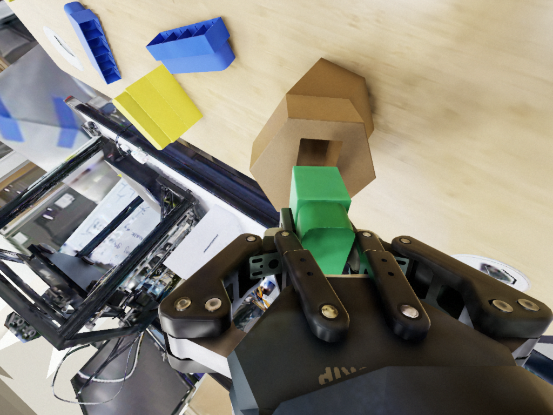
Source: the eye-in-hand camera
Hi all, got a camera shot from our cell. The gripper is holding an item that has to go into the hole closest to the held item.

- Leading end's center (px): (309, 201)
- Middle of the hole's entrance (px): (313, 174)
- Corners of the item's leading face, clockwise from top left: (292, 165), (337, 166), (322, 230), (286, 230)
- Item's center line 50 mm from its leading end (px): (319, 252)
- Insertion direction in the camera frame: [-0.01, -0.70, 0.72]
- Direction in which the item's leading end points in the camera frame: [-0.01, -0.64, 0.77]
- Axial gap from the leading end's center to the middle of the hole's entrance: 27.0 mm
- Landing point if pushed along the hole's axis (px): (305, 180)
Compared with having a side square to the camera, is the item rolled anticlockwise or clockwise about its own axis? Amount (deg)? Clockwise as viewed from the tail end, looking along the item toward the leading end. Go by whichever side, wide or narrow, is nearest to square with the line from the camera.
Clockwise, 16°
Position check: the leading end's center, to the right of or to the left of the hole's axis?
Left
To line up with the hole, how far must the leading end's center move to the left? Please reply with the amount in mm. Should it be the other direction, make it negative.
-7.4
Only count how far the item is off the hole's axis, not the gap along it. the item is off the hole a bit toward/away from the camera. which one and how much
away, 4.5 mm
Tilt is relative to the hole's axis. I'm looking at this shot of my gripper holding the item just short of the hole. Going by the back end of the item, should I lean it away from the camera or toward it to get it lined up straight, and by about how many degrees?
Away from the camera, 4°
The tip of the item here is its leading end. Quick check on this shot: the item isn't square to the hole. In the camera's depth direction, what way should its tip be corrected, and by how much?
Toward the camera, 4°
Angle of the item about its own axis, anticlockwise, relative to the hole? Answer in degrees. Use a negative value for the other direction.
2
